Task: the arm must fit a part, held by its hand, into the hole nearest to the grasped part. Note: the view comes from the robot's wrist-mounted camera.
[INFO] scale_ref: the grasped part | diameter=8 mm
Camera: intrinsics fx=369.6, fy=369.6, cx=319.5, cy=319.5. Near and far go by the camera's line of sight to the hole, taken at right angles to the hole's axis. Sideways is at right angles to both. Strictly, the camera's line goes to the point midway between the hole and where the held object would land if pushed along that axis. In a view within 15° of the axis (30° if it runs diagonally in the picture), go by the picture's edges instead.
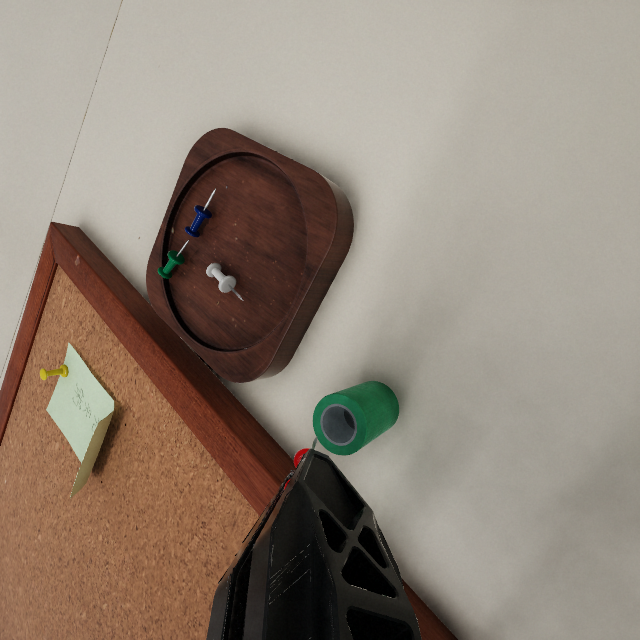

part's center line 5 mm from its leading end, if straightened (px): (307, 440)

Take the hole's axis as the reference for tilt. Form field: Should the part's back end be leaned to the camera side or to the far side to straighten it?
The back end should be leaned 8° to the far side.
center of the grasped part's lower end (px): (317, 435)
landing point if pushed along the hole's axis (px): (323, 432)
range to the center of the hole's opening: 11.6 cm

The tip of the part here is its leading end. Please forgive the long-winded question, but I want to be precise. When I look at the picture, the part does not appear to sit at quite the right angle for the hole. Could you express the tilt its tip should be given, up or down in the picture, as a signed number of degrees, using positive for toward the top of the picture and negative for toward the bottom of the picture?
-24°
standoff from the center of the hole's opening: 4 mm
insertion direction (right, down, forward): [0.52, 0.00, 0.86]

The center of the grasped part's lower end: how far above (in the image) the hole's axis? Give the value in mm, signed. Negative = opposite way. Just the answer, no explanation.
0

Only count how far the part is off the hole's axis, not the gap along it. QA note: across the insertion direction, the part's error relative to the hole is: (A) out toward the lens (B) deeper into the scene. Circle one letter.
B

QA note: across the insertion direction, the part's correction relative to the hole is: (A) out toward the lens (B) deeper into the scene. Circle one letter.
A
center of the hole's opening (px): (338, 424)
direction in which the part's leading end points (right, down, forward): [0.19, -0.29, 0.94]
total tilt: 26°
